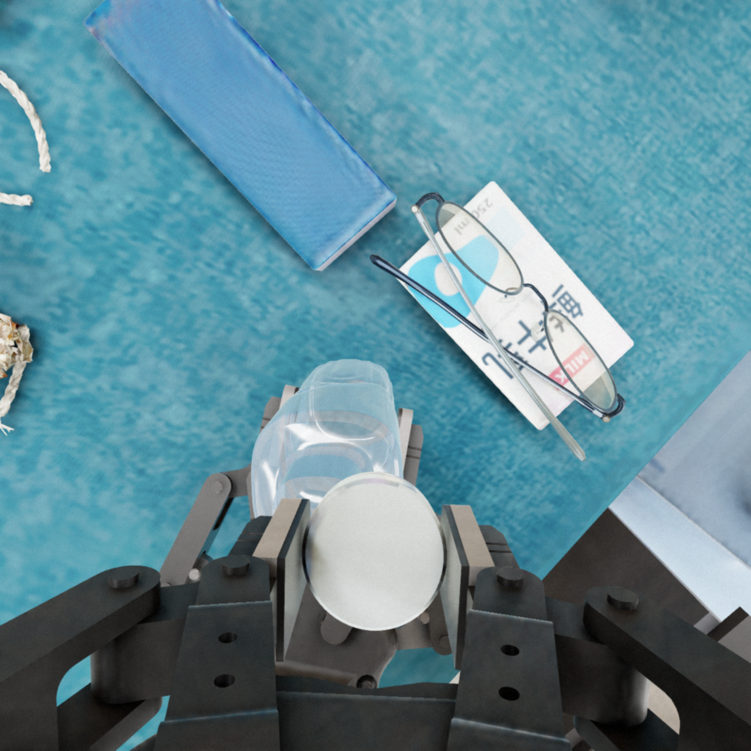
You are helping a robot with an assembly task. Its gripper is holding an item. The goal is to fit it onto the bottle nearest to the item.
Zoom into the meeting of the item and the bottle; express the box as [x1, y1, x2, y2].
[220, 350, 580, 710]
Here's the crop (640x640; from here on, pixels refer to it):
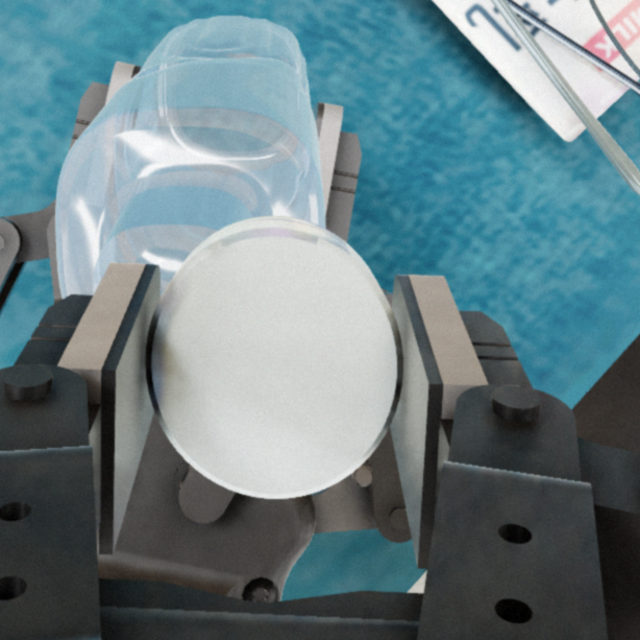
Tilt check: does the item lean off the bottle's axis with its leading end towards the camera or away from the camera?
Away
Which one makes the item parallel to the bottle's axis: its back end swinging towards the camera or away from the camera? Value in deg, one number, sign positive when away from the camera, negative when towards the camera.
12
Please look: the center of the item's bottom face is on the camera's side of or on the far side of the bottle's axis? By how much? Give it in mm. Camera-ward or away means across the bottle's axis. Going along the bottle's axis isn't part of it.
3 mm to the camera's side
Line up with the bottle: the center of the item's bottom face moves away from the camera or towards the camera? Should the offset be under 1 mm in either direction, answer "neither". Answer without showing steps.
Away
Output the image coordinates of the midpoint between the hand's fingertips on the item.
(274, 351)
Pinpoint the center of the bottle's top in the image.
(173, 305)
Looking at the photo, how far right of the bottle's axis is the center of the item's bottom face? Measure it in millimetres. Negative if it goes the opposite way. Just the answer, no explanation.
16
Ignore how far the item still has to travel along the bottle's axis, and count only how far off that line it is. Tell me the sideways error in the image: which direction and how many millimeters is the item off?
Right, 16 mm
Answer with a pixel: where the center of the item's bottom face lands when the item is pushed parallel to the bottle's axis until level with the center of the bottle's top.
(276, 305)
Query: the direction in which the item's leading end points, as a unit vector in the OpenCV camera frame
[0.00, 0.06, 1.00]
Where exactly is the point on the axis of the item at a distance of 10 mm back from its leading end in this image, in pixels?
(275, 350)
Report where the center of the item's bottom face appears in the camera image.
(275, 335)
